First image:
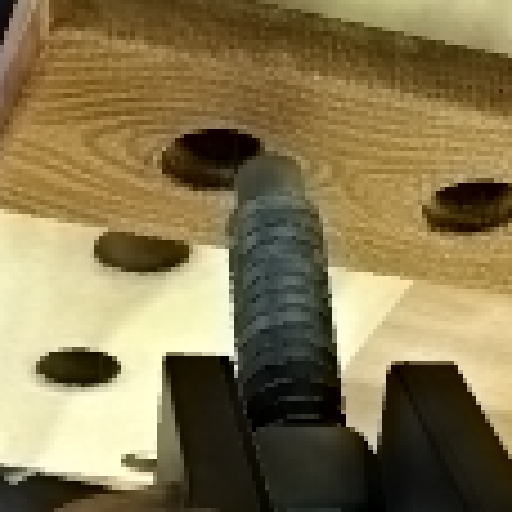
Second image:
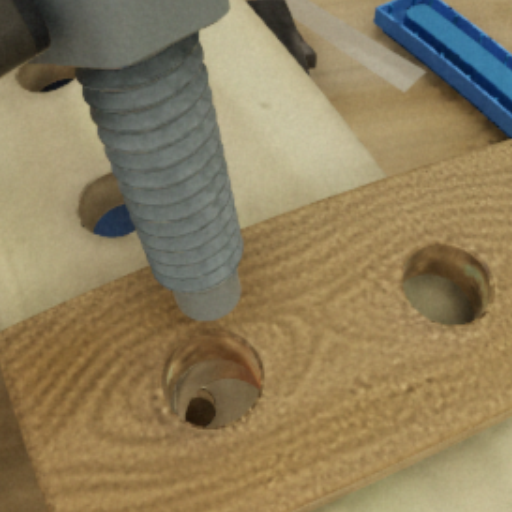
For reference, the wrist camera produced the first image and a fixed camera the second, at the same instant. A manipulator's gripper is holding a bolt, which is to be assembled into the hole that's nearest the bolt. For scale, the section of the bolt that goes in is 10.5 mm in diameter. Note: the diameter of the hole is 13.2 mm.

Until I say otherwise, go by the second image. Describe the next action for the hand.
Tilt the bolt's back end 4 deg right and 9 deg to the near side, pivoting on its leading end. Move the bolt 2.0 mm left and 8.6 mm to the near side. Then push it straight in.
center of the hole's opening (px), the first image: x=215, y=161
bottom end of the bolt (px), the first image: x=269, y=175
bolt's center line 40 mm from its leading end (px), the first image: x=295, y=454
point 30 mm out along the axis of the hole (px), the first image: x=220, y=376
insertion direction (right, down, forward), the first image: [0.04, -0.80, 0.60]
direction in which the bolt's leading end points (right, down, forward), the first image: [0.03, -0.69, 0.73]
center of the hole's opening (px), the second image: x=210, y=377
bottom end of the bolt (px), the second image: x=209, y=295
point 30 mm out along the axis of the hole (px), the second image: x=183, y=264
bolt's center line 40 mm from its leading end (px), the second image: x=129, y=29
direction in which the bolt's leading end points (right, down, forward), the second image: [0.09, 0.40, 0.91]
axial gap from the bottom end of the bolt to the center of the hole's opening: 6.3 mm
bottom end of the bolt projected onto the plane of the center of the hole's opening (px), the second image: x=213, y=317
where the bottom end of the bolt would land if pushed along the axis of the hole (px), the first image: x=267, y=132
